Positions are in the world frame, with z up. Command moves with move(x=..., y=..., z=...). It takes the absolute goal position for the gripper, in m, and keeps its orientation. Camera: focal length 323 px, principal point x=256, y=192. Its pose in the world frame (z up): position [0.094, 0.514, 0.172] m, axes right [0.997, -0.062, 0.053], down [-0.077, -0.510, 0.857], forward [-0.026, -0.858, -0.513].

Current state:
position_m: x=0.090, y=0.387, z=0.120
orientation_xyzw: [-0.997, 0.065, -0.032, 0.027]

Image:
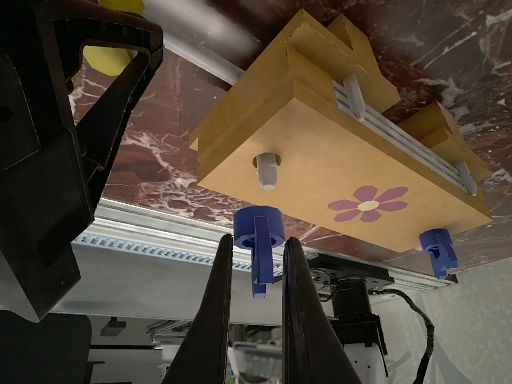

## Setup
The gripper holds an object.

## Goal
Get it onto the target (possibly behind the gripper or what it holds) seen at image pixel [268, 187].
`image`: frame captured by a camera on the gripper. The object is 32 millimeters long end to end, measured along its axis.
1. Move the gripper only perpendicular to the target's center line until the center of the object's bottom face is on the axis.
move(x=0.096, y=0.383, z=0.120)
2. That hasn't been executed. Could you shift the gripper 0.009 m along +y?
move(x=0.090, y=0.396, z=0.120)
